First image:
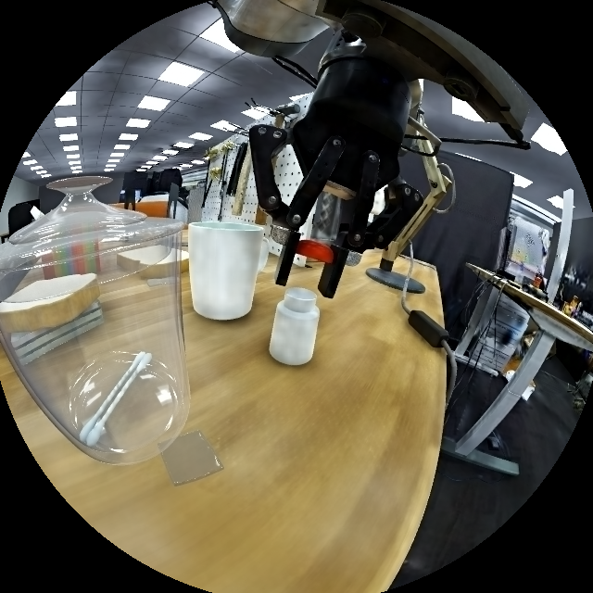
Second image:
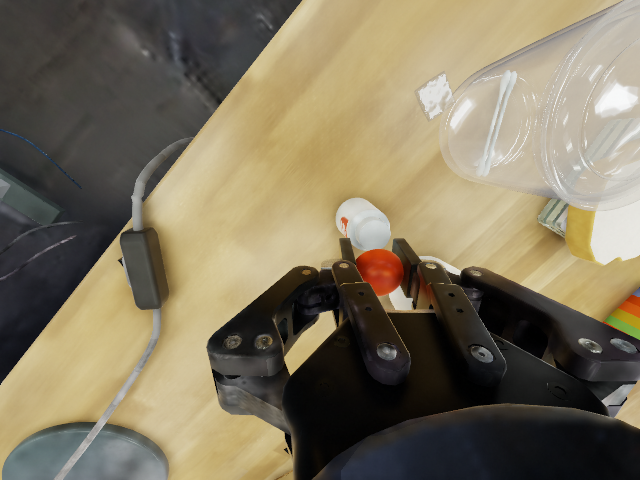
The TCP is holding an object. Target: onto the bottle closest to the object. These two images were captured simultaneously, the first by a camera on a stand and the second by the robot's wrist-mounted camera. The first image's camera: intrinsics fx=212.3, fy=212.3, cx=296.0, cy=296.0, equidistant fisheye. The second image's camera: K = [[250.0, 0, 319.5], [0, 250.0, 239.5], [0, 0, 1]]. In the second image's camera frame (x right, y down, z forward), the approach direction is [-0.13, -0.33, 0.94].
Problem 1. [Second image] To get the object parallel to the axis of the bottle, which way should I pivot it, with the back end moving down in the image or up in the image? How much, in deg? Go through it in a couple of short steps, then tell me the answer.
Leading end at (376, 269)
10 mm back along its center line: (379, 280)
If it were straight, that would be at (382, 277)
The difference has a component of 2.3 px down in the image
At about 1.6 px/mm, that's 2.3 / 1.6 = 1.4 mm
Its back end leans asin(1.4 / 10) = 8° that way, so its leading end points up in the image
Answer: Up, 8°
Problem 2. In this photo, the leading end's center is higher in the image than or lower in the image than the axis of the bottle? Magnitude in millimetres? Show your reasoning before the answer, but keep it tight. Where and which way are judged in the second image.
Leading end at (376, 269), bottle at (375, 236)
Gap along the axis ≈ 22.4 mm
Pushed straight on, it lands at (365, 255)
Its miss has a component of 18.9 px down in the image
Scale that way ≈ 1.39 px/mm
Offset = 18.9 / 1.39 = 13.6 mm
Answer: Lower, 13.6 mm
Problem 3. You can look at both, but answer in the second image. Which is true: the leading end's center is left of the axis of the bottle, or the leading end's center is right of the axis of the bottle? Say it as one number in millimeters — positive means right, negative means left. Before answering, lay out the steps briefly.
Leading end at (376, 269), bottle at (375, 236)
Gap along the axis ≈ 22.4 mm
Pushed straight on, it lands at (365, 255)
Its miss has a component of 8.6 px left
Scale that way ≈ 1.44 px/mm
Offset = 8.6 / 1.44 = 6.0 mm
Answer: -6.0
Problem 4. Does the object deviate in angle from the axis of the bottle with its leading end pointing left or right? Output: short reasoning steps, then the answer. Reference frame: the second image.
Leading end at (376, 269)
10 mm back along its center line: (379, 280)
If it were straight, that would be at (382, 277)
The difference has a component of 2.5 px left
At about 1.72 px/mm, that's 2.5 / 1.72 = 1.5 mm
Its back end leans asin(1.5 / 10) = 9° that way, so its leading end points right
Answer: Right
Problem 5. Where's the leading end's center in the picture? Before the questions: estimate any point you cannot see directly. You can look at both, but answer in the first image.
(311, 258)
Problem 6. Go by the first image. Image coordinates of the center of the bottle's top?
(301, 292)
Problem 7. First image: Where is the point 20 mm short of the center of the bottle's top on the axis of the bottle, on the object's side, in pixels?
(306, 264)
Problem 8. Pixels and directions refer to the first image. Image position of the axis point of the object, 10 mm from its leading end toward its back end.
(315, 244)
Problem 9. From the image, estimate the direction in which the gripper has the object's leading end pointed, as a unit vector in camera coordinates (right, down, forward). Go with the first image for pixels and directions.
[-0.28, 0.94, 0.20]
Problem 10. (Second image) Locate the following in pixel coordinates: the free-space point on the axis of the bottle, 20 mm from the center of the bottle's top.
(386, 246)
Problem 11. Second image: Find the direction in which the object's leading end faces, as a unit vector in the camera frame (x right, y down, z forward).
[0.02, -0.47, 0.89]
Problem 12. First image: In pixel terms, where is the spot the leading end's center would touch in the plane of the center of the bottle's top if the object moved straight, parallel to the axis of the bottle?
(306, 286)
